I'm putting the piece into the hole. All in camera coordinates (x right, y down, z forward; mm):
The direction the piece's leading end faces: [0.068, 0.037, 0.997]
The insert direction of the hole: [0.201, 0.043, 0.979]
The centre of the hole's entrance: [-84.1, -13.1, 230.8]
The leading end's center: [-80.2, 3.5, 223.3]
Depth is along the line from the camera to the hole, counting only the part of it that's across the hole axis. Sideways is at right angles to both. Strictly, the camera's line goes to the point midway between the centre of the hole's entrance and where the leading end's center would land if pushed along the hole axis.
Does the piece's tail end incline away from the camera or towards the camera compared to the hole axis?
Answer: Towards
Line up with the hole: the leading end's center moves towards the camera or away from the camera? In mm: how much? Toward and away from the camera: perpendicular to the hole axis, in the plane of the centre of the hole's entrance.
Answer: Away, 7.1 mm
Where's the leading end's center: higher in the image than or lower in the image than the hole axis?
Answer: Lower
